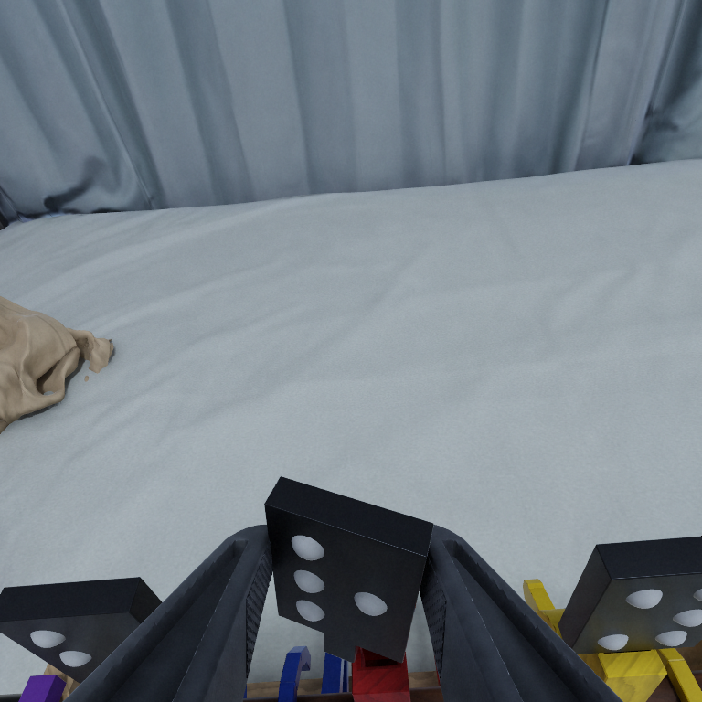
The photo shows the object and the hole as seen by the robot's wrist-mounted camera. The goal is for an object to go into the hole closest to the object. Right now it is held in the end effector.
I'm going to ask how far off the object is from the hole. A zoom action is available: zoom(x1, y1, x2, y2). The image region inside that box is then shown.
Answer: zoom(260, 532, 430, 702)
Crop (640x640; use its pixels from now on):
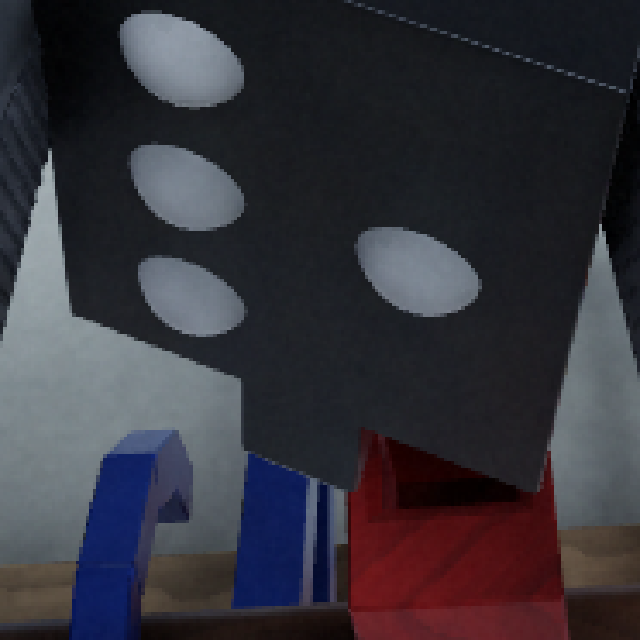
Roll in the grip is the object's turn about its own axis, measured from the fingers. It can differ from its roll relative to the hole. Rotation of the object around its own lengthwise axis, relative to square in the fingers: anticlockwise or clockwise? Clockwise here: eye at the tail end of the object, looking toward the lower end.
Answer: clockwise
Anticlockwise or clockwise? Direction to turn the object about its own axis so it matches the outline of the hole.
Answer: anticlockwise
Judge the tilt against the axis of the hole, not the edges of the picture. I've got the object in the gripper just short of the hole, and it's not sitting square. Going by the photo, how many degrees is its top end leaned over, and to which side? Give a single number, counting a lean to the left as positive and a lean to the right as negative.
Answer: -8°
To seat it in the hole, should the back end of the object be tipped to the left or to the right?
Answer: left
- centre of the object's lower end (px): (309,450)
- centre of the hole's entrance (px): (446,448)
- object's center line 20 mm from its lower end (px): (316,305)
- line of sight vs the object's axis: 21°
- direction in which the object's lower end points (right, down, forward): [-0.03, 0.81, 0.58]
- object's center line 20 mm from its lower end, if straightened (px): (268,312)
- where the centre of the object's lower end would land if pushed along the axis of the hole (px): (317,476)
